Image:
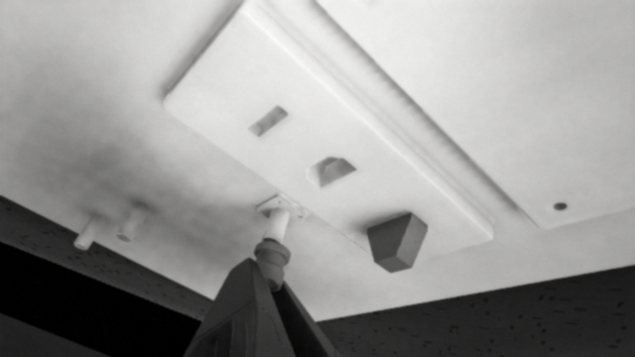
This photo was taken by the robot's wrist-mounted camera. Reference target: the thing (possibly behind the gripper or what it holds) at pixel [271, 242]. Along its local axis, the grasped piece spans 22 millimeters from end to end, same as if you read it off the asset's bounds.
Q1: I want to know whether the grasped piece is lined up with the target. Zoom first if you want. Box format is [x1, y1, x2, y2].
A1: [220, 210, 320, 310]
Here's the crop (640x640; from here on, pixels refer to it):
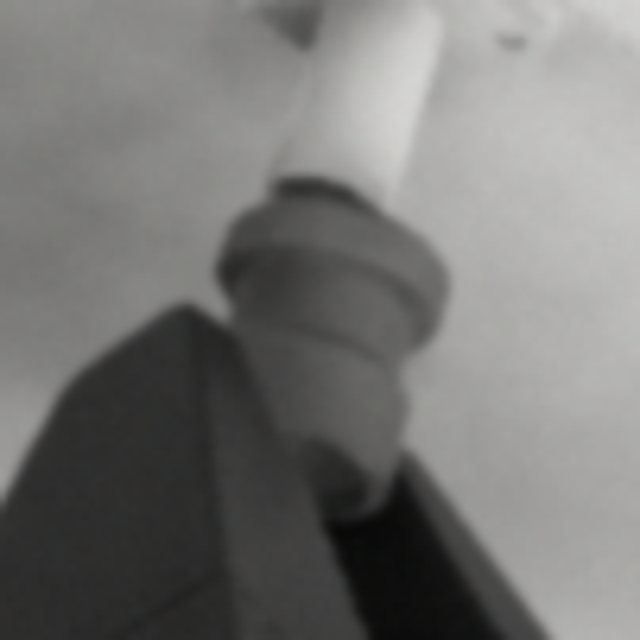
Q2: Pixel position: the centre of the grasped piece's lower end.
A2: (340, 256)
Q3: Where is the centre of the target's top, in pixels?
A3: (324, 207)
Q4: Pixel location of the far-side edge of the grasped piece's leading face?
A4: (324, 307)
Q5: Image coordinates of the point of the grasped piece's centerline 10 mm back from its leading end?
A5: (299, 398)
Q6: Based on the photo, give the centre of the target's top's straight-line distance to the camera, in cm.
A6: 16.7 cm
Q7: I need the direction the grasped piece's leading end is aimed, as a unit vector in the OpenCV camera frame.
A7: [0.18, -0.75, 0.63]
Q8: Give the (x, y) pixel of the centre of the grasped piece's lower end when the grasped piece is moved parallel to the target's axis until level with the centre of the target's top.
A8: (357, 203)
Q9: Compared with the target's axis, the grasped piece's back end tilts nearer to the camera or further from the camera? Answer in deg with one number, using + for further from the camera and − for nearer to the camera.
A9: -1
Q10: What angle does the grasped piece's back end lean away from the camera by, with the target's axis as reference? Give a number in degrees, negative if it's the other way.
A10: -1
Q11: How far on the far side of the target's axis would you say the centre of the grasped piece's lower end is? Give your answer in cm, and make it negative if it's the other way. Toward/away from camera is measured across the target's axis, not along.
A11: -0.19
